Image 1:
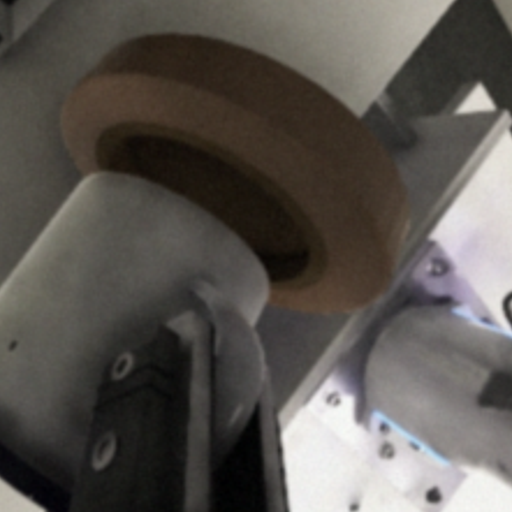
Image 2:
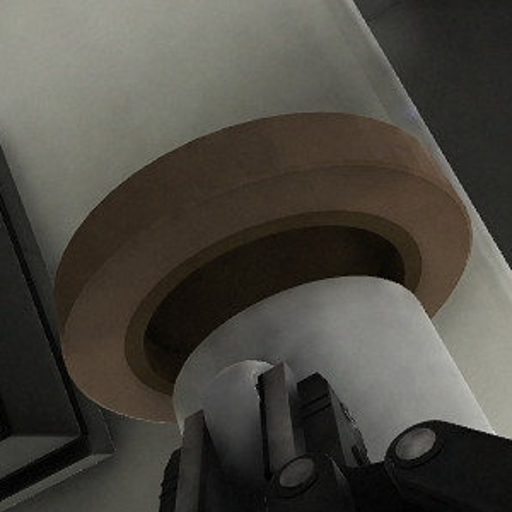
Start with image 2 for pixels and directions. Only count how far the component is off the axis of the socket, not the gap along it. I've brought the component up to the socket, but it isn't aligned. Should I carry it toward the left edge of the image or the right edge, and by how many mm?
The left edge, 1.1 mm
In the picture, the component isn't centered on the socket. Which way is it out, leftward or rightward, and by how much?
Rightward, 1.1 mm
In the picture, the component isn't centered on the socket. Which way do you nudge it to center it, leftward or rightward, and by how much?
Leftward, 1.1 mm
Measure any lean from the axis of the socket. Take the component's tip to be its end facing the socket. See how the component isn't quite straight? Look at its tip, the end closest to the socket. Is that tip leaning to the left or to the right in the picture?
Left
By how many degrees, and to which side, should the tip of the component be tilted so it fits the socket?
2.2° to the right
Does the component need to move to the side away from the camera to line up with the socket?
No
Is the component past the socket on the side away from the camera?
Yes
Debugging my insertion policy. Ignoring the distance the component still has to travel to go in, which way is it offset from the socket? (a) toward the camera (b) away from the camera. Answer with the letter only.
b
